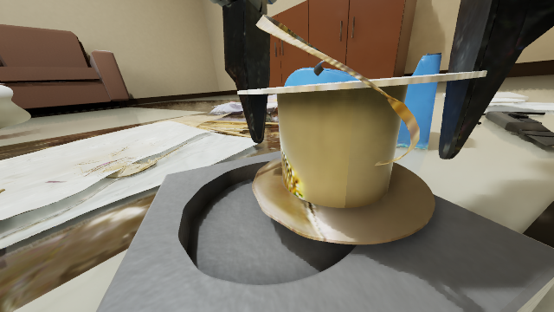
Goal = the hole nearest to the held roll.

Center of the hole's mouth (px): (272, 194)
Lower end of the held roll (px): (330, 178)
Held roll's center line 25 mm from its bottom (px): (332, 127)
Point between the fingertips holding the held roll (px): (329, 157)
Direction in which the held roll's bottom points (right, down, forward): [0.08, 0.92, 0.37]
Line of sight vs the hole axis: 55.8°
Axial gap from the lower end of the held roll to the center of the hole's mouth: 3 mm
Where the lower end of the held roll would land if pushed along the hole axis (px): (329, 184)
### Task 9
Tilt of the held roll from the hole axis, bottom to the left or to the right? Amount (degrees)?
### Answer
0.2° left
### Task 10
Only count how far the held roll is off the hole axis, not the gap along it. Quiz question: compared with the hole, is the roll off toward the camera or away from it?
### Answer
Away from it
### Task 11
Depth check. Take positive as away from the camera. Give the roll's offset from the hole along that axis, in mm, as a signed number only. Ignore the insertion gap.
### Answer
+9
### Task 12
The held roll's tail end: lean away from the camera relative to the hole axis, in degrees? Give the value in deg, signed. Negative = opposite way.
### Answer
-0.1
